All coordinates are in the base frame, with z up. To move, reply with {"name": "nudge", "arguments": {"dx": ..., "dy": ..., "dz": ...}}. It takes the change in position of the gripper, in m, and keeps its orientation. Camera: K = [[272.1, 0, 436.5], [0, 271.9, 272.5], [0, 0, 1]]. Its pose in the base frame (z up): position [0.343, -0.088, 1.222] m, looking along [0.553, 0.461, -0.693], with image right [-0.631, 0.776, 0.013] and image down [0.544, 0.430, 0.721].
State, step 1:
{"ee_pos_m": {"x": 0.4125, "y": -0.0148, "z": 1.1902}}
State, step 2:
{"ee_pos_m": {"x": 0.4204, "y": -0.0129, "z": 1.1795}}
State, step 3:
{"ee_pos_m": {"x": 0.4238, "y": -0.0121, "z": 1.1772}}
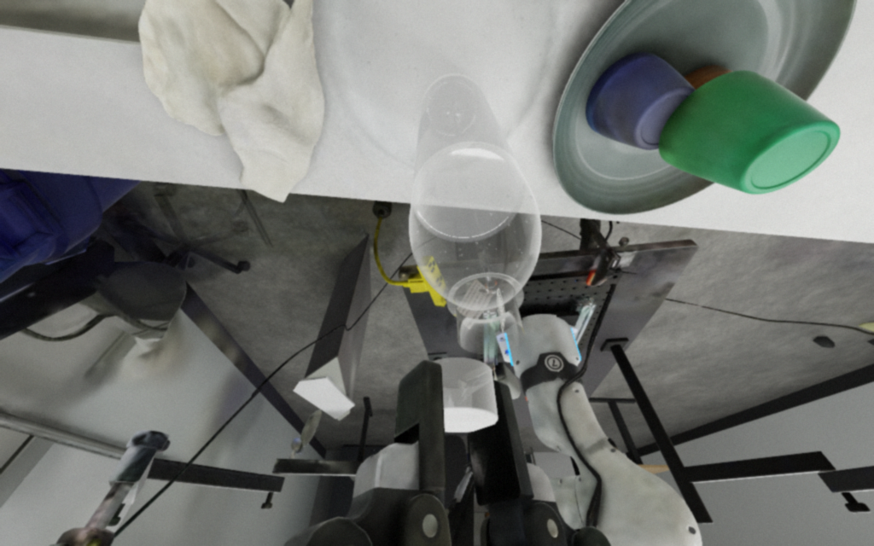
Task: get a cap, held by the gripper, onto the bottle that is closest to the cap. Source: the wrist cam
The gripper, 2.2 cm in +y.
{"name": "nudge", "arguments": {"dx": 0.0000, "dy": 0.0220, "dz": 0.0000}}
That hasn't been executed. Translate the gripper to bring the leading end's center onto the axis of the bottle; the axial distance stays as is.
{"name": "nudge", "arguments": {"dx": -0.0210, "dy": 0.0000, "dz": 0.0000}}
